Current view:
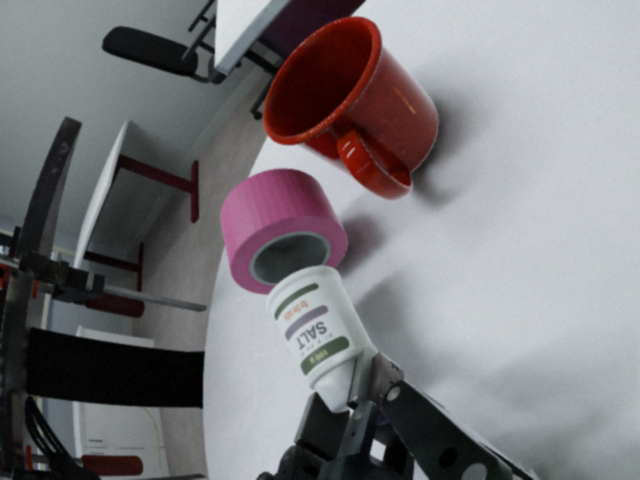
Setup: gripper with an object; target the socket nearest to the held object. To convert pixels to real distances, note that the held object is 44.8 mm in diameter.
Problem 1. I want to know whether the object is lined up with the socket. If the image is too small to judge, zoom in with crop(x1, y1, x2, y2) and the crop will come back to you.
crop(160, 190, 390, 420)
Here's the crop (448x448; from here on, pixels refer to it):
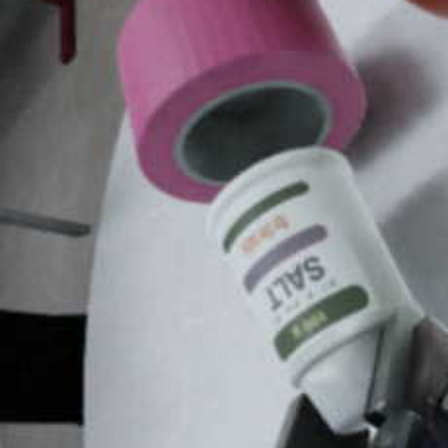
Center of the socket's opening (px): (255, 138)
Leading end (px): (277, 197)
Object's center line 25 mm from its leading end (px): (315, 269)
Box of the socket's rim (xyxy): [183, 87, 324, 181]
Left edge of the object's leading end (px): (207, 230)
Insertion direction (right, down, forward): [-0.33, -0.73, 0.60]
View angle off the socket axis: 55 degrees
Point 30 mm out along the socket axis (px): (284, 220)
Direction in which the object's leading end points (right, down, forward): [-0.43, -0.70, 0.57]
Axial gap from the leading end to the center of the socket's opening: 22.7 mm
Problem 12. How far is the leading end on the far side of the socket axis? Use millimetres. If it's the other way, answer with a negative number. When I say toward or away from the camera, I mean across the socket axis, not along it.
-0.7
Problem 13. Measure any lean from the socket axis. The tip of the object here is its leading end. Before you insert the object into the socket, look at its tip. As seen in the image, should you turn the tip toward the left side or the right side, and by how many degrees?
The right side, 6 degrees
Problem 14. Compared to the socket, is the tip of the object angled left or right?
Left.
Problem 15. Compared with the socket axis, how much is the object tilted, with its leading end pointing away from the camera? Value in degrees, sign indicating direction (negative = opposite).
-1
